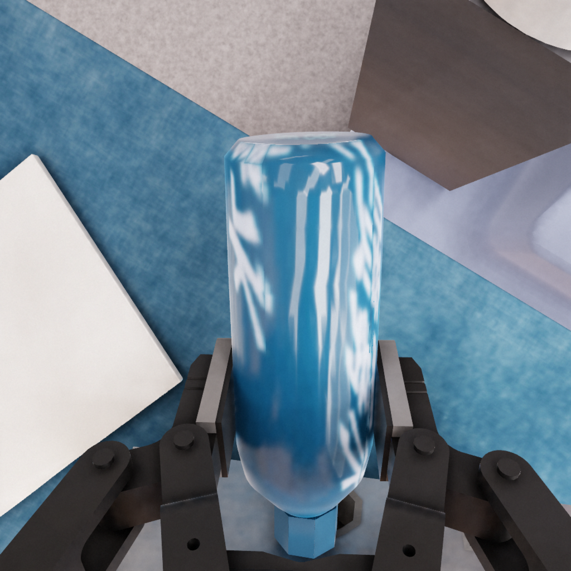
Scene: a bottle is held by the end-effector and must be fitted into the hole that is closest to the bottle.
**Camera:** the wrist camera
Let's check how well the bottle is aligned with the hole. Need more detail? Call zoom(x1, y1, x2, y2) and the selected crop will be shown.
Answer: zoom(160, 301, 430, 571)
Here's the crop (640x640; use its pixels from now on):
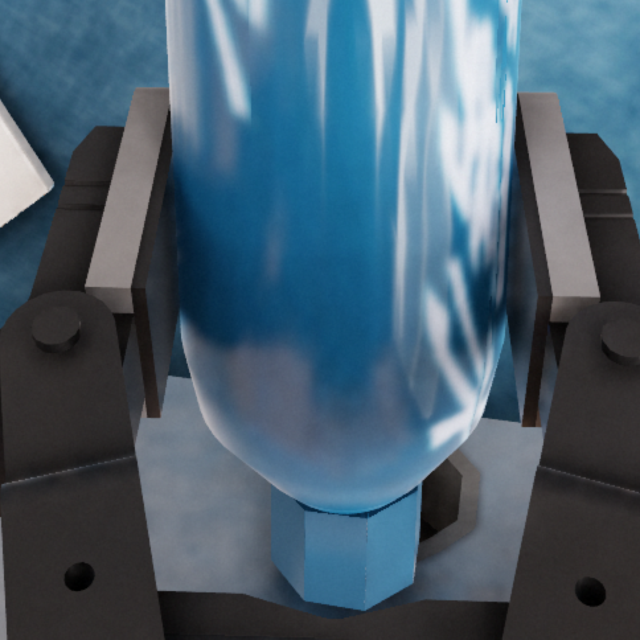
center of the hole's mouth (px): x=389, y=486
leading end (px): x=346, y=549
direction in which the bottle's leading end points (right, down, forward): [0.01, 0.94, 0.35]
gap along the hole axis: 3.4 mm
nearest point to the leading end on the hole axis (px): x=389, y=469
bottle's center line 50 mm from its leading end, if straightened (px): x=349, y=260
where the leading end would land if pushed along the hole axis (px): x=346, y=567
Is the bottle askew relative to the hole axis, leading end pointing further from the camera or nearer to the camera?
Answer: nearer
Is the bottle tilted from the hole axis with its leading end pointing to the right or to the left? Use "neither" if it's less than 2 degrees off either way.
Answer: neither
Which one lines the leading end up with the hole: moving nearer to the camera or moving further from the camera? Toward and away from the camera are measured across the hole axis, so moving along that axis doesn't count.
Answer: further
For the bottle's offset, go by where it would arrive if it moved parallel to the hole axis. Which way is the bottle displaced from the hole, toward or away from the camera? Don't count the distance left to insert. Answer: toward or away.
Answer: toward
